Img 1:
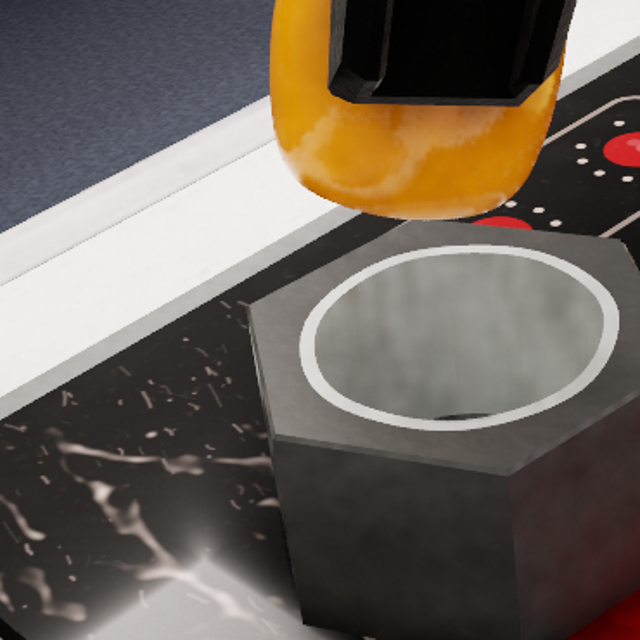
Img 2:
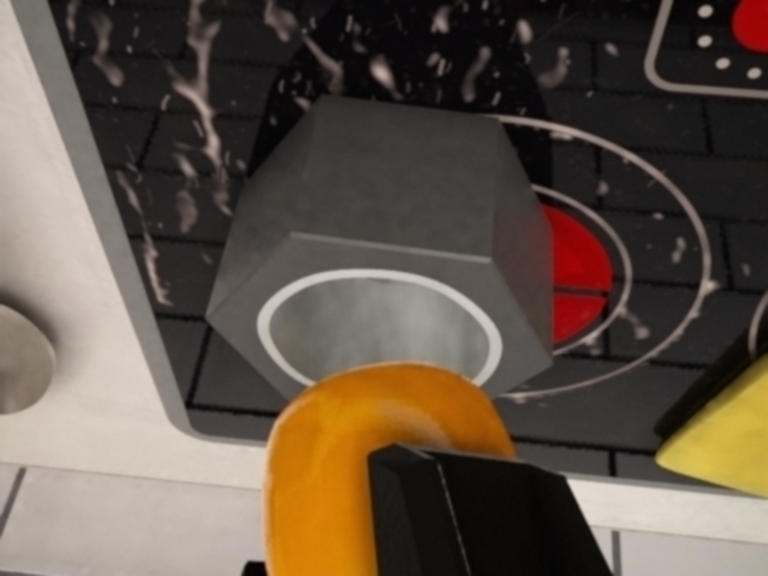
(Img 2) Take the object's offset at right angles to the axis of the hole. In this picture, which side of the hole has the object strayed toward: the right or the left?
It has strayed toward the right.
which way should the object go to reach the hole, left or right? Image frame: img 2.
left
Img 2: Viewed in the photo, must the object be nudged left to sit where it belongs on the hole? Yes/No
Yes
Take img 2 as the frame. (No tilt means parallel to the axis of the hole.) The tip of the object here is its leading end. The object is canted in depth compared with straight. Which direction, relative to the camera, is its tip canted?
Toward the camera
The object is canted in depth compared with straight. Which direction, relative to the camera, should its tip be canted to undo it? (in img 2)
Away from the camera
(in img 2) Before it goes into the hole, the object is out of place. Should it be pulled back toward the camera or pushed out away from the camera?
Pushed out
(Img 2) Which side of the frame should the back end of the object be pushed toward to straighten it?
Left
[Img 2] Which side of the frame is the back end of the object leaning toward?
Right
